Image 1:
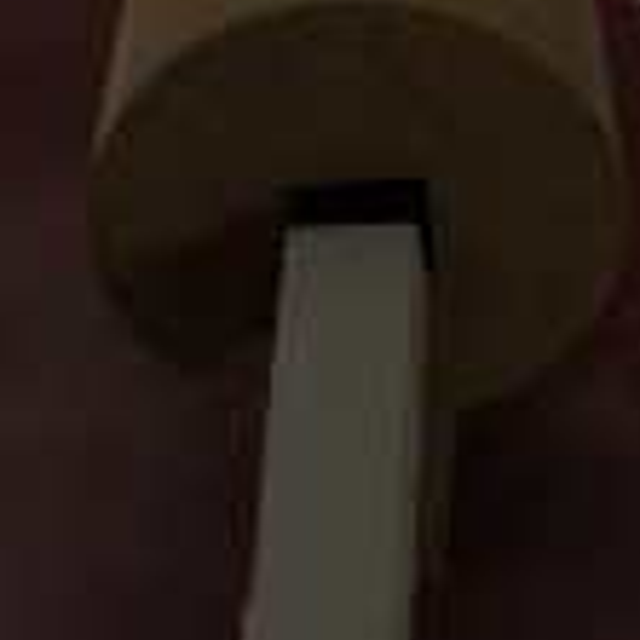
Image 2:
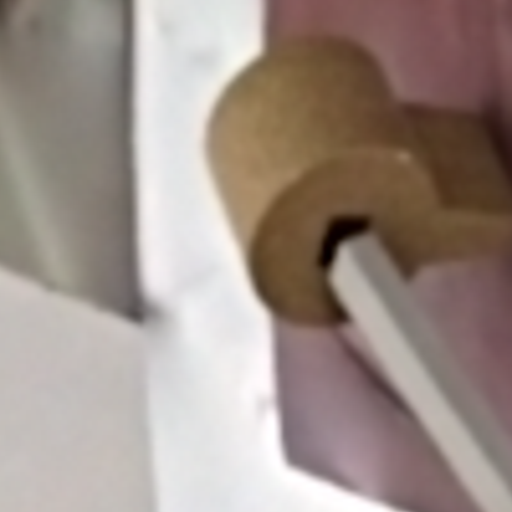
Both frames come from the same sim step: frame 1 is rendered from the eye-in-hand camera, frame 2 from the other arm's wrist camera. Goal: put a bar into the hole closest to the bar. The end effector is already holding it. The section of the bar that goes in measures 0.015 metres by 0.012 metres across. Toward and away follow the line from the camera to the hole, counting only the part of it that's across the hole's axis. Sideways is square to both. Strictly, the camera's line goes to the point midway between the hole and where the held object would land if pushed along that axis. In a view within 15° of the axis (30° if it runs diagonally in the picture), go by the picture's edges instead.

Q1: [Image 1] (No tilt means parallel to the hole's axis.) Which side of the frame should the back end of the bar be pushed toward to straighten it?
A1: Right

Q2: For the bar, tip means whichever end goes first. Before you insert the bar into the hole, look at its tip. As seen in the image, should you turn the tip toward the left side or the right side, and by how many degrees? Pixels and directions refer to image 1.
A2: The left side, 3 degrees

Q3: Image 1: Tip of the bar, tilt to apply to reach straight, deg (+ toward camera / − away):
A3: -14°

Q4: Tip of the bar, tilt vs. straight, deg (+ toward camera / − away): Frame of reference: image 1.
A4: 14°
